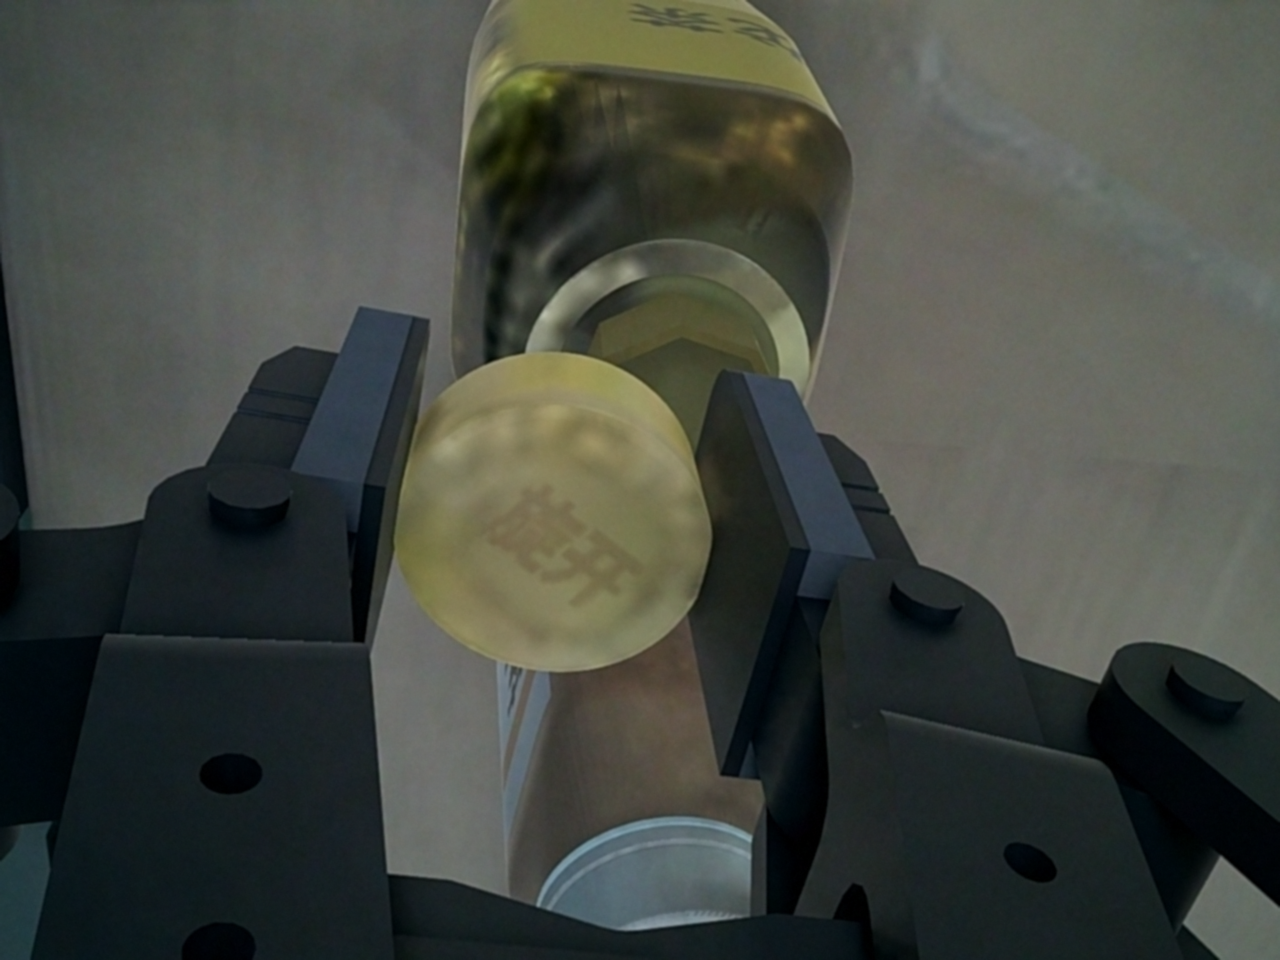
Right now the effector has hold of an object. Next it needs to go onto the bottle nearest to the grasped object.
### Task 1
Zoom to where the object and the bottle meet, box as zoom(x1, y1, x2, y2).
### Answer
zoom(220, 80, 1010, 870)
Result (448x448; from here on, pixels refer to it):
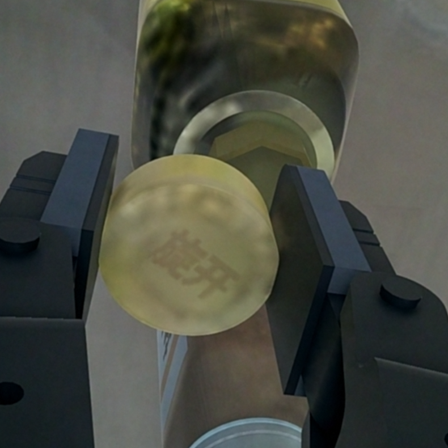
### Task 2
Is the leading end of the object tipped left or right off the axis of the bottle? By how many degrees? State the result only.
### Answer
Right, 1 degree
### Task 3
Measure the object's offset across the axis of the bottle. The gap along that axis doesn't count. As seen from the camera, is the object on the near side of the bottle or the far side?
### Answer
near
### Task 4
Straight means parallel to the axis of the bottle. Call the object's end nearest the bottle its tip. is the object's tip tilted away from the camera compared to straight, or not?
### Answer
yes
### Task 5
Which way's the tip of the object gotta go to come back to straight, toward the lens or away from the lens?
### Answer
Toward
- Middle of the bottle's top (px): (261, 195)
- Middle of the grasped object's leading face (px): (186, 227)
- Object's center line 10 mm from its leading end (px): (186, 255)
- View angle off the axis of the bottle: 28 degrees
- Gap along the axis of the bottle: 17 mm
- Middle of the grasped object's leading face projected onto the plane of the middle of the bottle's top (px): (186, 186)
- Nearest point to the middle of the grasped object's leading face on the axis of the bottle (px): (270, 237)
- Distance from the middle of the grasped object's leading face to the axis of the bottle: 16 mm
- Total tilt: 2 degrees
